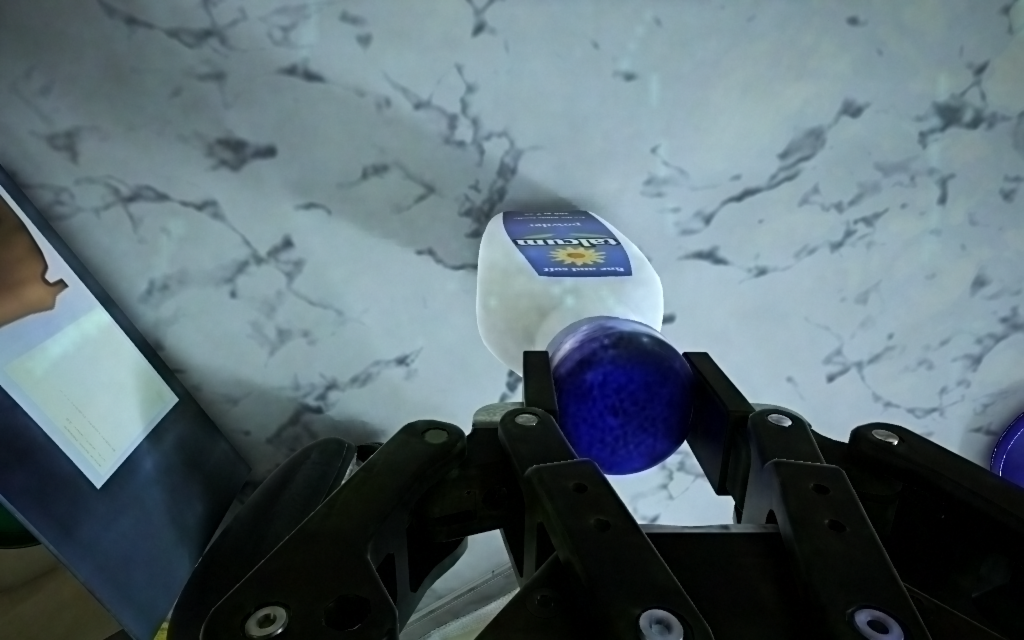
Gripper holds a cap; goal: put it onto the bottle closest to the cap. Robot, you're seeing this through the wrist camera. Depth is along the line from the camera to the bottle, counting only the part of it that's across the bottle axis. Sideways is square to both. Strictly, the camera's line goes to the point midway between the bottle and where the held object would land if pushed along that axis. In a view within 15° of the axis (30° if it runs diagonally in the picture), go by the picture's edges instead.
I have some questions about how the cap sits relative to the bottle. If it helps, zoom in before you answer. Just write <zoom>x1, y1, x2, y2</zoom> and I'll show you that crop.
<zoom>460, 210, 720, 470</zoom>
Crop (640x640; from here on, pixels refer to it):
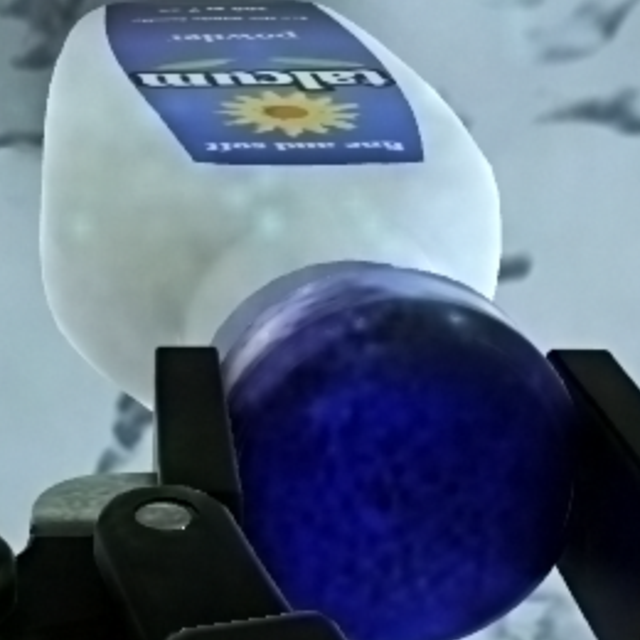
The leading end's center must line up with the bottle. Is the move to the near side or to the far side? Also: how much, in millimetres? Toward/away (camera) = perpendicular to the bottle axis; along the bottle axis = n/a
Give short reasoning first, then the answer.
Leading end at [375, 434], bottle at [338, 394]
Gap along the axis ≈ 16.3 mm
Pushed straight on, it lands at [345, 372]
Its miss has a component of 18.1 px to the near side
Scale that way ≈ 7.08 px/mm
Offset = 18.1 / 7.08 = 2.6 mm
Final answer: far side, 2.6 mm
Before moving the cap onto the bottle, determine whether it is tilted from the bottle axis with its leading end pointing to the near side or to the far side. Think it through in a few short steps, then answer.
Leading end at [375, 434]
10 mm back along its center line: [391, 468]
If it were straight, that would be at [396, 478]
The difference has a component of 10.9 px to the near side
At about 7.96 px/mm, that's 10.9 / 7.96 = 1.4 mm
Its back end leans asin(1.4 / 10) = 8° that way, so its leading end points to the far side
Final answer: far side
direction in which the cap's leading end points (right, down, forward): [-0.02, -0.26, 0.97]
